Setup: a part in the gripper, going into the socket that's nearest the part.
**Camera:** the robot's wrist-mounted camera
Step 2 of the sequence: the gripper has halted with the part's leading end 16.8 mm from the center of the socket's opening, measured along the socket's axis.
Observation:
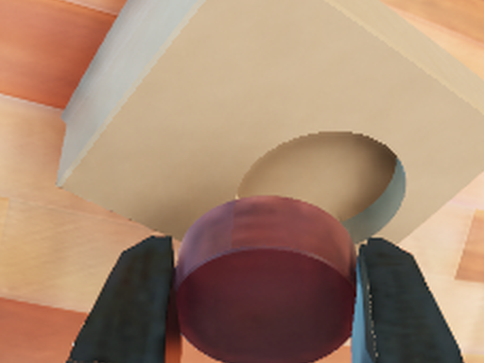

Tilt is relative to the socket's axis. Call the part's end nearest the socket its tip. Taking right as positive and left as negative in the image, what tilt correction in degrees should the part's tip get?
-6°
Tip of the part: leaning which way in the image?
Right
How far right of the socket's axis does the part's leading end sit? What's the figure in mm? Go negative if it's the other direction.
-15
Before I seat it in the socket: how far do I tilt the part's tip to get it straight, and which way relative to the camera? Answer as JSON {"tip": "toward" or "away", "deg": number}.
{"tip": "toward", "deg": 7}
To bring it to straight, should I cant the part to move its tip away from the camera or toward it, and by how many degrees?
Tip toward the camera, 7°
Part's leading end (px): [267, 262]
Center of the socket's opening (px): [322, 198]
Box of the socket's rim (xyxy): [235, 131, 406, 255]
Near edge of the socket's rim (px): [313, 133]
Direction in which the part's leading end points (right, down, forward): [0.05, -0.53, 0.84]
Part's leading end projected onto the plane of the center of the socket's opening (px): [260, 210]
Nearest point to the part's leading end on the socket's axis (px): [334, 250]
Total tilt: 9°
